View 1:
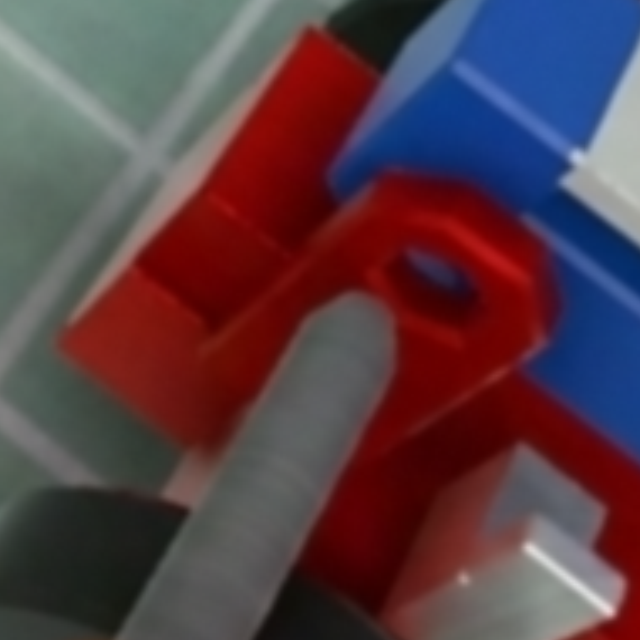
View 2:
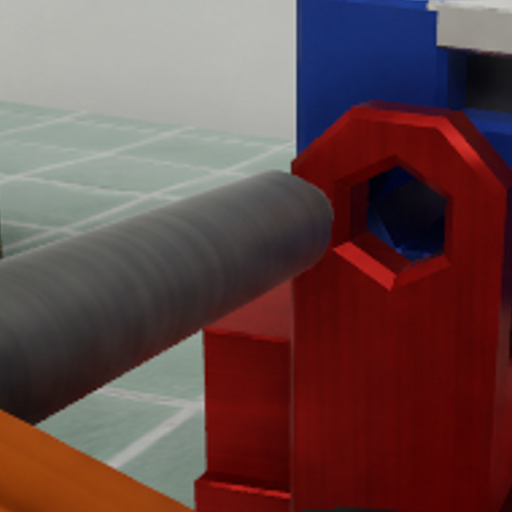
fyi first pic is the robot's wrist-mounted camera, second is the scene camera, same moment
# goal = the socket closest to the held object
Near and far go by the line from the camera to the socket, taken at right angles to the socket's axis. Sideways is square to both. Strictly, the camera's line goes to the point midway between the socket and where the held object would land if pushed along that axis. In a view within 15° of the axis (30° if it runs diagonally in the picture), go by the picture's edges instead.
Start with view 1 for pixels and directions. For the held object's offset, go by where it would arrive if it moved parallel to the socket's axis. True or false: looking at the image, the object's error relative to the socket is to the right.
False
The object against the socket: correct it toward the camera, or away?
away
